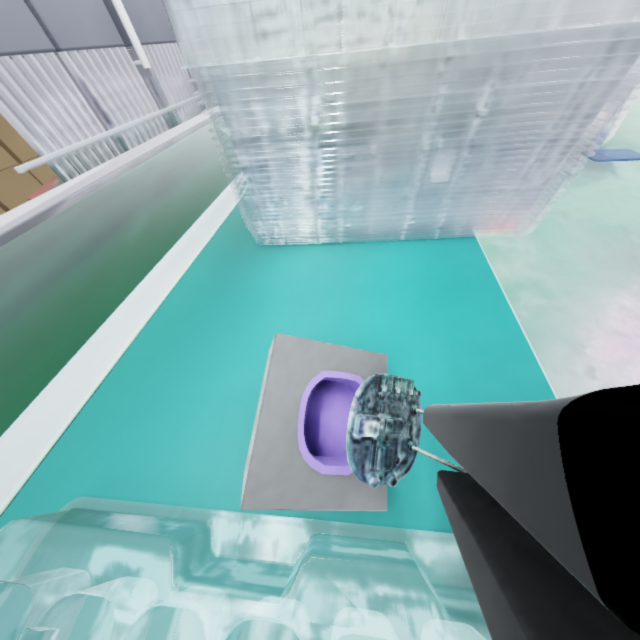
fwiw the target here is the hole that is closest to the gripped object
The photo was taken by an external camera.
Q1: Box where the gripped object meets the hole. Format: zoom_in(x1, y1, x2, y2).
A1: zoom_in(250, 280, 510, 540)
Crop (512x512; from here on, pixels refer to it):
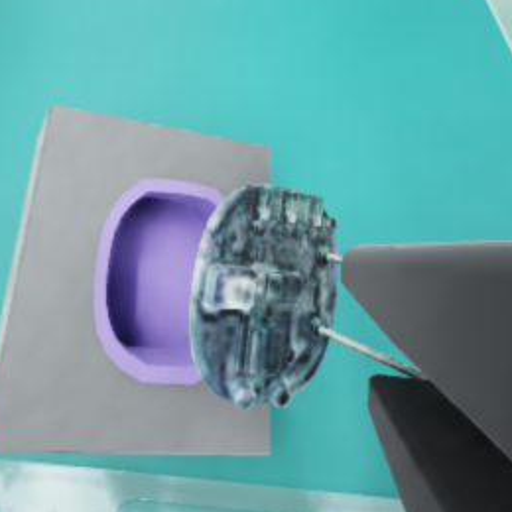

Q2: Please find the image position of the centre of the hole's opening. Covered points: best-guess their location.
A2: (175, 272)

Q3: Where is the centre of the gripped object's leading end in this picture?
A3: (266, 286)

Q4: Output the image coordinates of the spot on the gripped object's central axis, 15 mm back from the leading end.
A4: (383, 347)

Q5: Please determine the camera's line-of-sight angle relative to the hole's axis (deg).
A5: 22°

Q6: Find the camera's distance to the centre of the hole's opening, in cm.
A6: 8.5 cm

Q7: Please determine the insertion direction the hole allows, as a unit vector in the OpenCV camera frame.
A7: [-0.29, 0.32, 0.90]

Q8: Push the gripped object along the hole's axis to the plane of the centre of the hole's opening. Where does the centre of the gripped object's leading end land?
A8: (176, 267)

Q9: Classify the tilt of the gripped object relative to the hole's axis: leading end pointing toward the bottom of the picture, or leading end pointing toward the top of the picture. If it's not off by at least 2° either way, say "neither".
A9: up

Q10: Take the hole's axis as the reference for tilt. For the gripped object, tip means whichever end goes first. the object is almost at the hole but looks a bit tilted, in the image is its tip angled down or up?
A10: its tip is angled up.

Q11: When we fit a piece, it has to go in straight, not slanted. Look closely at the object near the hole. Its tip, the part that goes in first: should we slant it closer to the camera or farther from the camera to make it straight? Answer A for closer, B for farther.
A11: B
